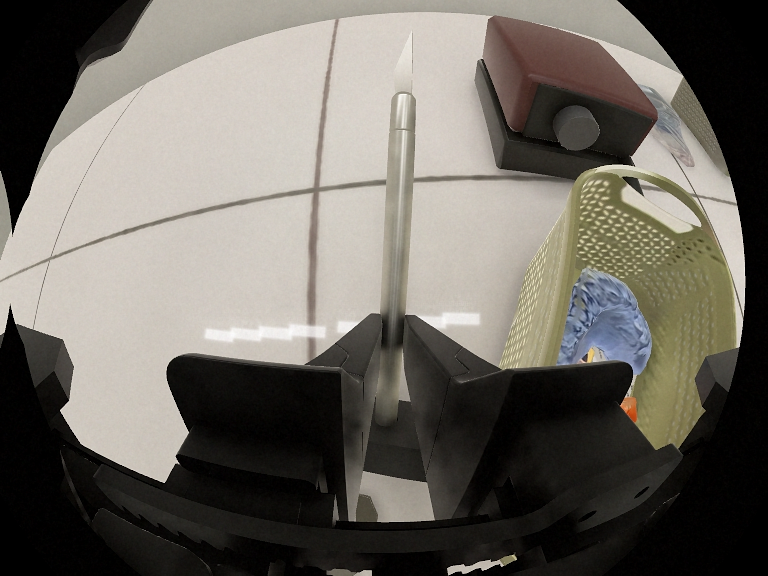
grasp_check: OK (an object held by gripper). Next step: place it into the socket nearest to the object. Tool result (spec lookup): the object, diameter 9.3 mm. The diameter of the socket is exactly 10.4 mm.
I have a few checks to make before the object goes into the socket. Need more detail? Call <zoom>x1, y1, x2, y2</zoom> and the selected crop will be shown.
<zoom>300, 340, 420, 460</zoom>
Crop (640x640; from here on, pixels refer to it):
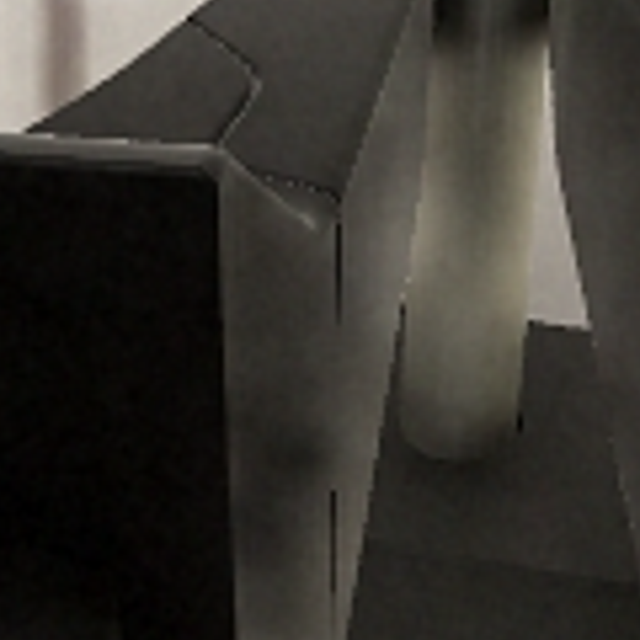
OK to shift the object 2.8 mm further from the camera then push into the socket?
Yes. It's already straight, so go ahead.
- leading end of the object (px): (457, 434)
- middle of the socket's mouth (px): (458, 418)
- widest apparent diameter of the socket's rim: 128 px
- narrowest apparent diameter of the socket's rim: 73 px
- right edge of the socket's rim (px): (522, 422)
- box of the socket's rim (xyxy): [394, 383, 522, 455]
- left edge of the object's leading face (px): (399, 430)
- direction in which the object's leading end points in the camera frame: [-0.05, 0.98, 0.21]
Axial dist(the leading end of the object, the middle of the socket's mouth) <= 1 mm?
yes
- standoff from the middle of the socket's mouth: 0.4 mm
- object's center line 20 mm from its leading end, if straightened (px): (471, 223)
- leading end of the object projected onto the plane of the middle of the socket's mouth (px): (457, 438)
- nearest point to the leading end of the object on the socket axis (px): (458, 414)
